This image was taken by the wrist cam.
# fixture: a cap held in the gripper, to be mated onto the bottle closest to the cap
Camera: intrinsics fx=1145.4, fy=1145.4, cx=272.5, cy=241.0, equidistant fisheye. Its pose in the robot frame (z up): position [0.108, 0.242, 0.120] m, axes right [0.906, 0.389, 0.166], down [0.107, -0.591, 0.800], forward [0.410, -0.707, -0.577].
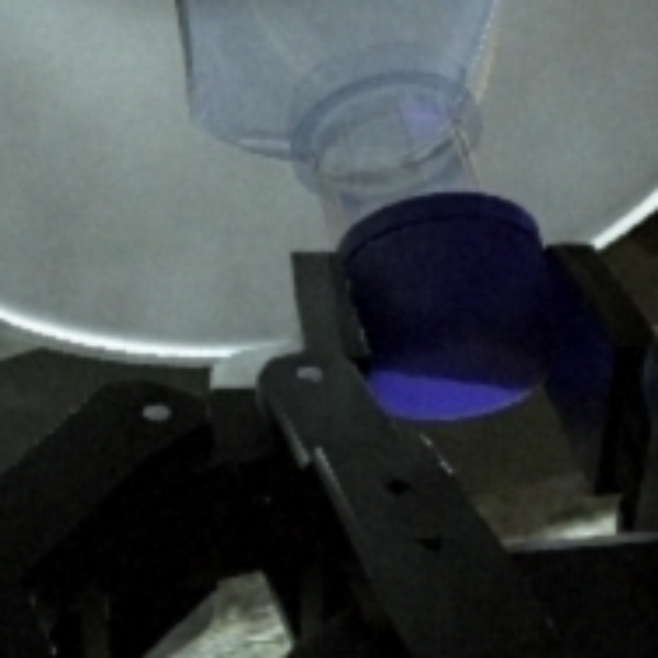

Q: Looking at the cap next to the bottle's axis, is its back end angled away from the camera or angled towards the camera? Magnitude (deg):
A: Away, 1 degree
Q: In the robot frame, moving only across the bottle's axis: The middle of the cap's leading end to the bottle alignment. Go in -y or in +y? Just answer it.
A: -y
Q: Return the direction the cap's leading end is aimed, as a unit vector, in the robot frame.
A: [0.09, 0.09, -0.99]
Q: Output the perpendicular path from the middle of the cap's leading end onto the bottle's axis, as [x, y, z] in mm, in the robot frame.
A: [-2.1, -1.5, 0.0]
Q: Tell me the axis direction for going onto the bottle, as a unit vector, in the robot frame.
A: [0.00, 0.00, -1.00]
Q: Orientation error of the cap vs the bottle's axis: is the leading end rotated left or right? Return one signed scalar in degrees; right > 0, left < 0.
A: 7
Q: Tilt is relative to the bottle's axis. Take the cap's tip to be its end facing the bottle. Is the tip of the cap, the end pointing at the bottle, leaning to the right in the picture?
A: Yes
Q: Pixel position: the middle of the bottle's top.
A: (417, 242)
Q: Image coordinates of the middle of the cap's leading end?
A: (438, 252)
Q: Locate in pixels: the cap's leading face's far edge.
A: (452, 301)
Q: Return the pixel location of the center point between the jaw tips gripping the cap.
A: (440, 300)
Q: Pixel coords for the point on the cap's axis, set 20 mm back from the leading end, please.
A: (454, 369)
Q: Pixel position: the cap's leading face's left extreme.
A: (337, 271)
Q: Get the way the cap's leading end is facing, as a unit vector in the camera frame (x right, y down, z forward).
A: [-0.05, -0.83, 0.55]
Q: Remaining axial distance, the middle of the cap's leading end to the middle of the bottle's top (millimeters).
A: 3 mm
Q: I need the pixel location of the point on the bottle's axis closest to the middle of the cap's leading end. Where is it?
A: (421, 256)
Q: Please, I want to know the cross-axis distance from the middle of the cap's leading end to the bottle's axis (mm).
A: 3 mm
